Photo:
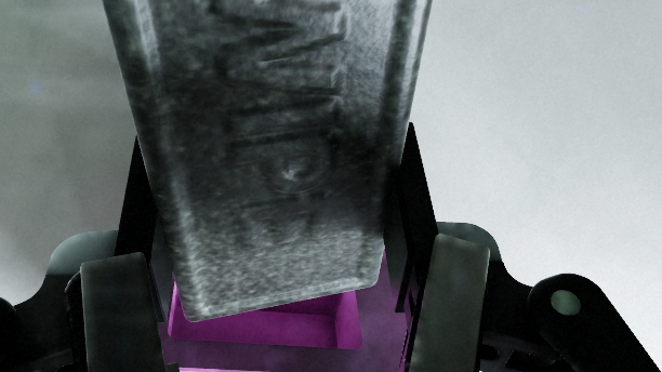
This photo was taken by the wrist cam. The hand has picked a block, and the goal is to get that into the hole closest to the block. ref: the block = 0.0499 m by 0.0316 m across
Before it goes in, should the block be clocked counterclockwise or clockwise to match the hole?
clockwise

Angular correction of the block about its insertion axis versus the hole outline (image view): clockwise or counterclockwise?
clockwise

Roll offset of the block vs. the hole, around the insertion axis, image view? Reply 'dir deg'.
ccw 11

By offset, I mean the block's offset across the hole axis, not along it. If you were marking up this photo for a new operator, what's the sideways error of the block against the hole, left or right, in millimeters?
Left, 0.7 mm

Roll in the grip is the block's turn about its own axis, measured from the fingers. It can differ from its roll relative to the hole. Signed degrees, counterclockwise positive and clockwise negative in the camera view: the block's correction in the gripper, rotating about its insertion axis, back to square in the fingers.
-11°

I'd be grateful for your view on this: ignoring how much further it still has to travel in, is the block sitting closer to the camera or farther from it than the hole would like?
farther

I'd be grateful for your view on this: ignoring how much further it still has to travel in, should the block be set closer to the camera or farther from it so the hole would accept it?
closer

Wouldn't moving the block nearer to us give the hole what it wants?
Yes

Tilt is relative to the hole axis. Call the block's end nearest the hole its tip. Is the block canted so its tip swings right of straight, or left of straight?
Right

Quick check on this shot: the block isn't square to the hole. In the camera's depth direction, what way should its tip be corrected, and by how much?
Toward the camera, 13°
